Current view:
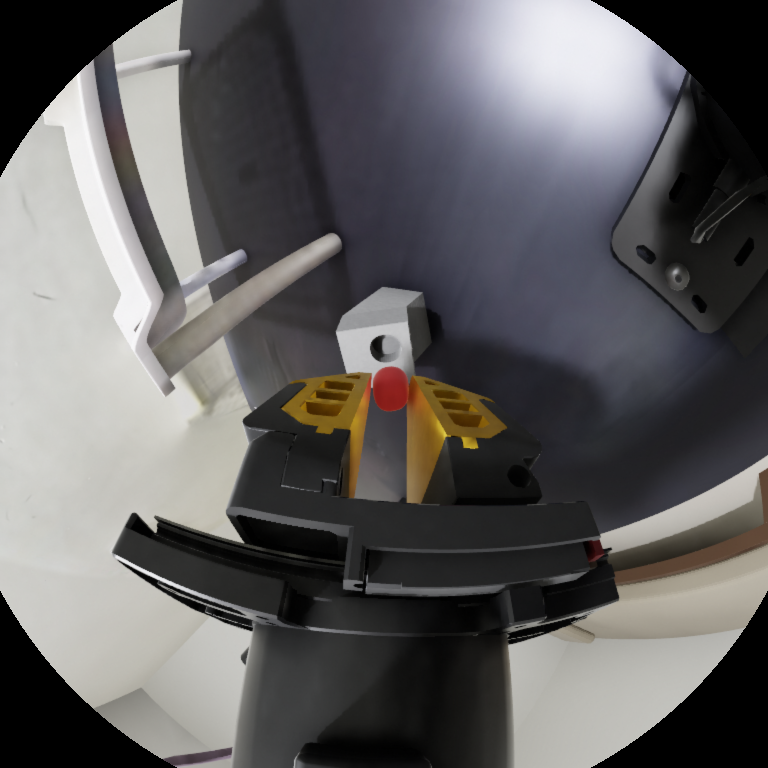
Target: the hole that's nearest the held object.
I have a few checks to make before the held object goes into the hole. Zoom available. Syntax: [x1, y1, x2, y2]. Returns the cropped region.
[320, 290, 460, 430]
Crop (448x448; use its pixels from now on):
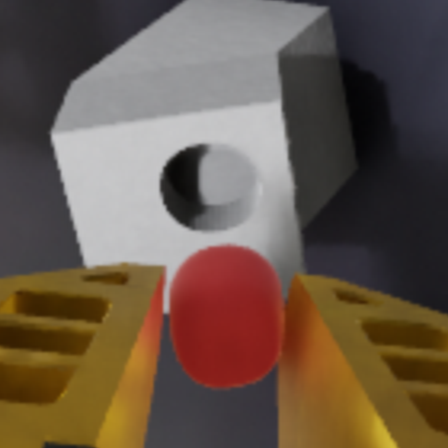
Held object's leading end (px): [225, 295]
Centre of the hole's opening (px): [210, 188]
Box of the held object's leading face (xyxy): [169, 243, 282, 346]
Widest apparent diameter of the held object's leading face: 113 px
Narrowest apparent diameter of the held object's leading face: 103 px
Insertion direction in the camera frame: [0.03, -0.56, 0.83]
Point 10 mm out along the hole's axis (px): [208, 216]
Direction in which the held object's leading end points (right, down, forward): [0.01, -0.39, 0.92]
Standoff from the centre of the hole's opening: 33.7 mm
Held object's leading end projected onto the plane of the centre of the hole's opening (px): [228, 187]
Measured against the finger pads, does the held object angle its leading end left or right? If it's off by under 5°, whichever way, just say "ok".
ok
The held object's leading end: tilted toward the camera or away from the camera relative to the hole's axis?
Away
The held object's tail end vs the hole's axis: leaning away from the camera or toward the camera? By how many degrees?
Toward, 11°
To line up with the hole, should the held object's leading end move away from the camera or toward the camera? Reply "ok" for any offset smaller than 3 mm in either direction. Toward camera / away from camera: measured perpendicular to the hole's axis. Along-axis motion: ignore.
ok
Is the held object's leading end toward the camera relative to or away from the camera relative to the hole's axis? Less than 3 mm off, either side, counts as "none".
none
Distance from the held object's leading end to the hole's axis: 3.1 mm
